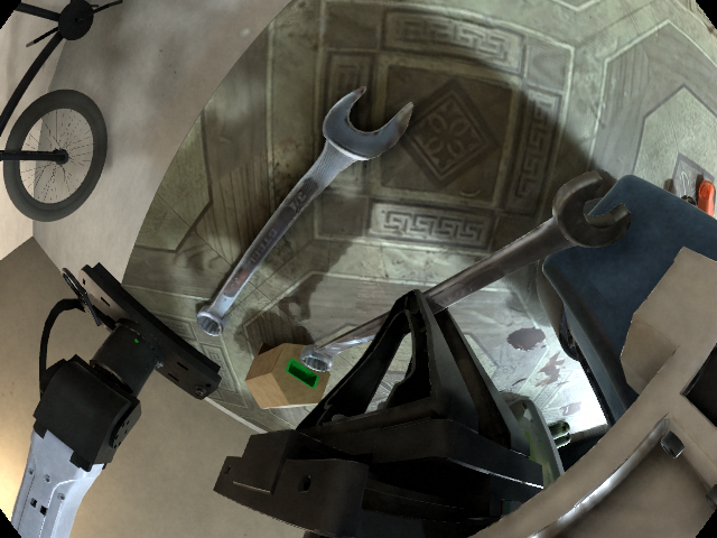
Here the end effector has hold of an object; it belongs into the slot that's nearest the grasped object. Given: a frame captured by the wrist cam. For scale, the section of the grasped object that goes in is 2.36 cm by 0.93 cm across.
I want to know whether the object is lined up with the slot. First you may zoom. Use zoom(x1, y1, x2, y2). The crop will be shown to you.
zoom(240, 290, 380, 430)
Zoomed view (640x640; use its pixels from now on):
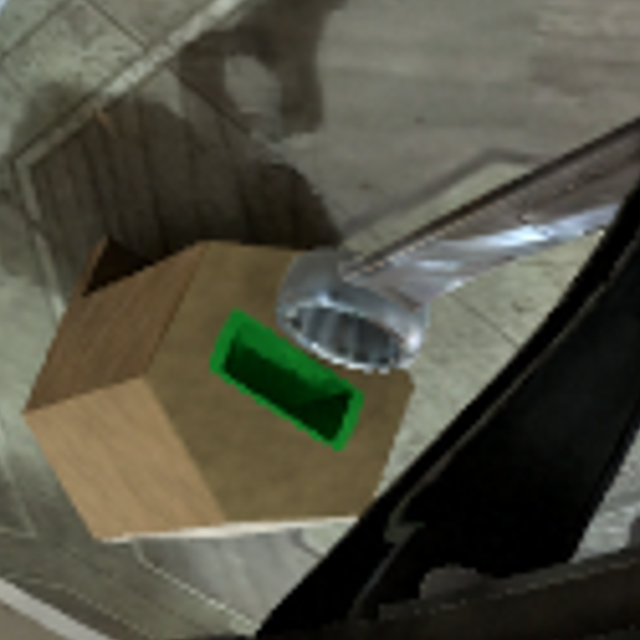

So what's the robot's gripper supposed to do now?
Tilt the object's back end 3 deg away from the viewer, pivoting on its leading end. Roll it 4 deg clockwise, as seen from its back end. Move the object 7.5 mm toward the bottom of the picture and 0.7 mm toward the viewer. Then push it straight in.

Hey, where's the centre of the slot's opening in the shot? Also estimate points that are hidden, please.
(288,382)

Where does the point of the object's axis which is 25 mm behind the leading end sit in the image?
(399,291)

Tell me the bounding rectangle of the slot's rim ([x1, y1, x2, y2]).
[219, 317, 354, 444]

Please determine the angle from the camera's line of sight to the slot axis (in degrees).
34

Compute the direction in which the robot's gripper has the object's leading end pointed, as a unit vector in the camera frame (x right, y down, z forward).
[-0.63, 0.44, 0.64]

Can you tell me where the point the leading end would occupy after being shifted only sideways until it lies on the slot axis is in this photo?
(325,371)

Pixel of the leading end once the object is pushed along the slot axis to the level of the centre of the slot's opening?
(277,338)

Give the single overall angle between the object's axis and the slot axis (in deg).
4
